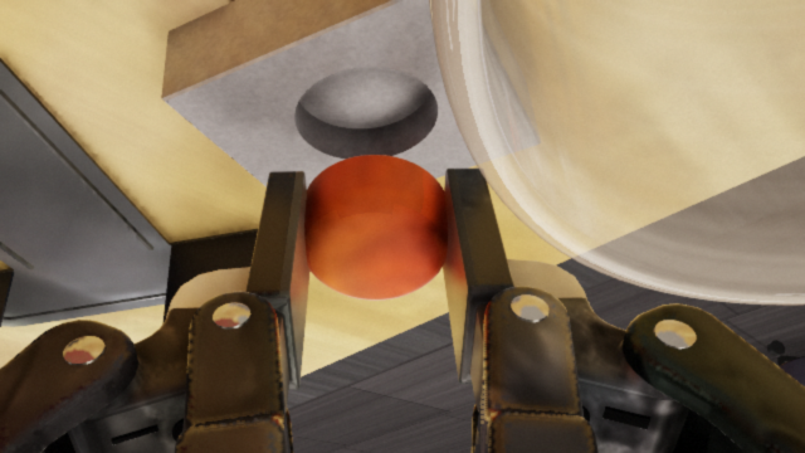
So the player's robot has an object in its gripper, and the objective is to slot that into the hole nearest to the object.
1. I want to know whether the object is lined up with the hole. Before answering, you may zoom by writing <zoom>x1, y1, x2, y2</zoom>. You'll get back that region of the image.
<zoom>210, 30, 550, 370</zoom>
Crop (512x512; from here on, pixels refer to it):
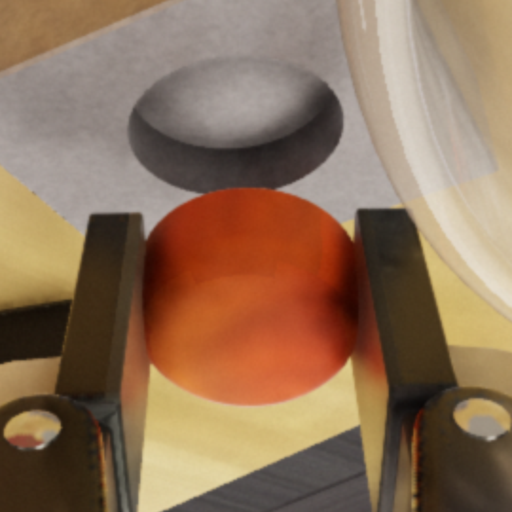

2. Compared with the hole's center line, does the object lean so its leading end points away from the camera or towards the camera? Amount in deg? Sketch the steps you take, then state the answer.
Leading end at [249, 269]
10 mm back along its center line: [248, 322]
If it were straight, that would be at [255, 333]
The difference has a component of 9.1 px towards the camera
At about 3.74 px/mm, that's 9.1 / 3.74 = 2.4 mm
Its back end leans asin(2.4 / 10) = 14° that way, so its leading end points away from the camera
So: 14° away

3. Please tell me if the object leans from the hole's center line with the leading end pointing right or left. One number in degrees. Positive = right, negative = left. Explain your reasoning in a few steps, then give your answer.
Leading end at [249, 269]
10 mm back along its center line: [248, 322]
If it were straight, that would be at [255, 333]
The difference has a component of 5.7 px left
At about 7.71 px/mm, that's 5.7 / 7.71 = 0.7 mm
Its back end leans asin(0.7 / 10) = 4° that way, so its leading end points right
So: 4

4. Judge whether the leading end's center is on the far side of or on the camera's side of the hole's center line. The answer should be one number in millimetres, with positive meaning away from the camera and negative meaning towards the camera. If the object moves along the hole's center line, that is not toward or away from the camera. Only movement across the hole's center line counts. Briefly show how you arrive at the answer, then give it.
Leading end at [249, 269], hole at [236, 131]
Gap along the axis ≈ 22.3 mm
Pushed straight in, it lands at [238, 140]
Its miss has a component of 8.8 px away from the camera
Scale that way ≈ 4.41 px/mm
Offset = 8.8 / 4.41 = 2.0 mm
So: 2.0
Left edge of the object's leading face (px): [140, 273]
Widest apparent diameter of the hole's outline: 216 px
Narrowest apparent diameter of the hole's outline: 139 px
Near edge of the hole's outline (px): [230, 56]
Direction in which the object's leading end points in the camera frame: [-0.01, -0.71, 0.70]
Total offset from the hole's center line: 2.0 mm
